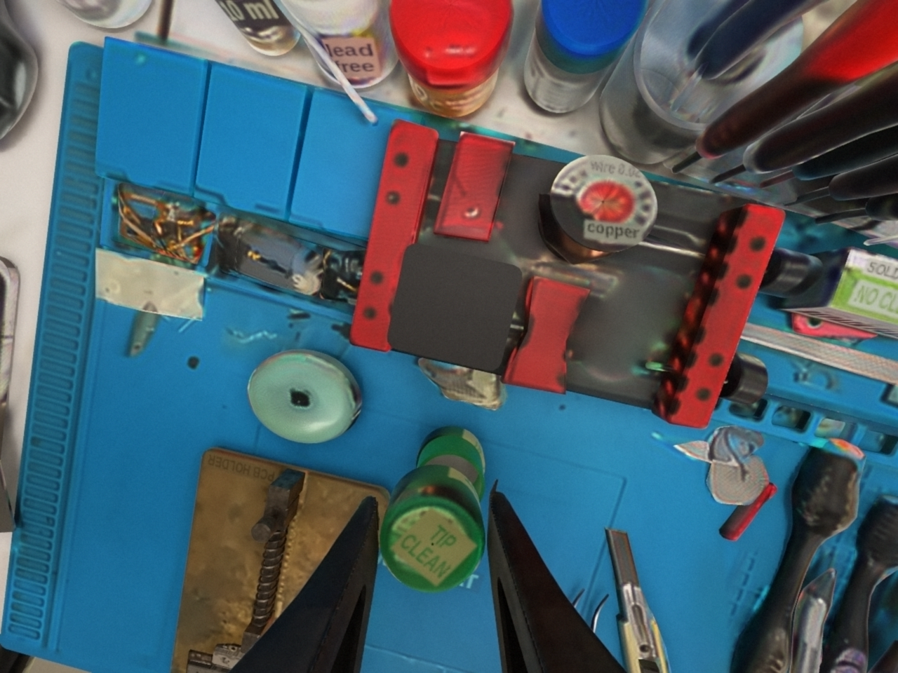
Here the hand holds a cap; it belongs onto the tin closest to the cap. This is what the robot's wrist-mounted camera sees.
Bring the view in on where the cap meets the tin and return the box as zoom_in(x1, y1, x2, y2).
zoom_in(350, 410, 500, 560)
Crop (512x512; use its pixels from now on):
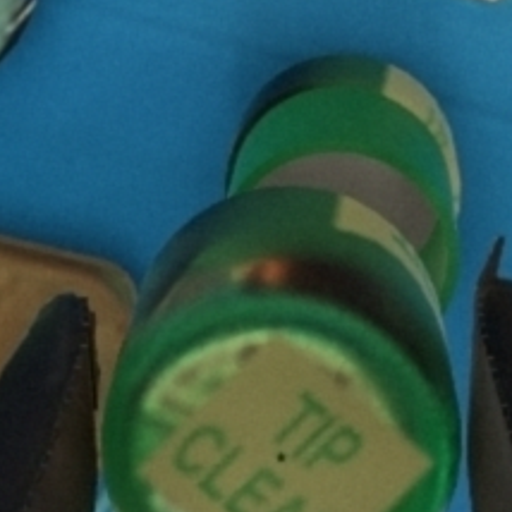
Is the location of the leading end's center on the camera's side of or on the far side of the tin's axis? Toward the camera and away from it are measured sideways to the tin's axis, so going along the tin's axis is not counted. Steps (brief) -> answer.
Leading end at (286, 340), tin at (337, 256)
Gap along the axis ≈ 13.4 mm
Pushed straight on, it lands at (297, 261)
Its miss has a component of 8.8 px away from the camera
Scale that way ≈ 8.78 px/mm
Offset = 8.8 / 8.78 = 1.0 mm
Answer: far side
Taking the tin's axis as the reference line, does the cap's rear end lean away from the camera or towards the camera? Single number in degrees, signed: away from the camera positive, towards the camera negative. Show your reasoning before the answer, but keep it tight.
Leading end at (286, 340)
10 mm back along its center line: (283, 404)
If it were straight, that would be at (277, 415)
The difference has a component of 11.0 px towards the camera
At about 10.74 px/mm, that's 11.0 / 10.74 = 1.0 mm
Its rear end leans asin(1.0 / 10) = 6° that way, so its leading end points away from the camera
Answer: -6
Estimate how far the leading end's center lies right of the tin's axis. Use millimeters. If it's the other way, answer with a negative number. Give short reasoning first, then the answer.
Leading end at (286, 340), tin at (337, 256)
Gap along the axis ≈ 13.4 mm
Pushed straight on, it lands at (297, 261)
Its miss has a component of 39.4 px left
Scale that way ≈ 9.32 px/mm
Offset = 39.4 / 9.32 = 4.2 mm
Answer: -4.2
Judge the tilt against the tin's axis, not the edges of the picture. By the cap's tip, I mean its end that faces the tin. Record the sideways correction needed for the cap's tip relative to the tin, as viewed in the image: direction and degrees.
Right, 3°
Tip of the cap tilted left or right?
Left
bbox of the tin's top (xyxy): [215, 139, 460, 371]
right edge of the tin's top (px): (460, 270)
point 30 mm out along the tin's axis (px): (322, 467)
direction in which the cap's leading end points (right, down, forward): [-0.02, -0.01, 1.00]
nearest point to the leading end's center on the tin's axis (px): (331, 336)
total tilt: 6°
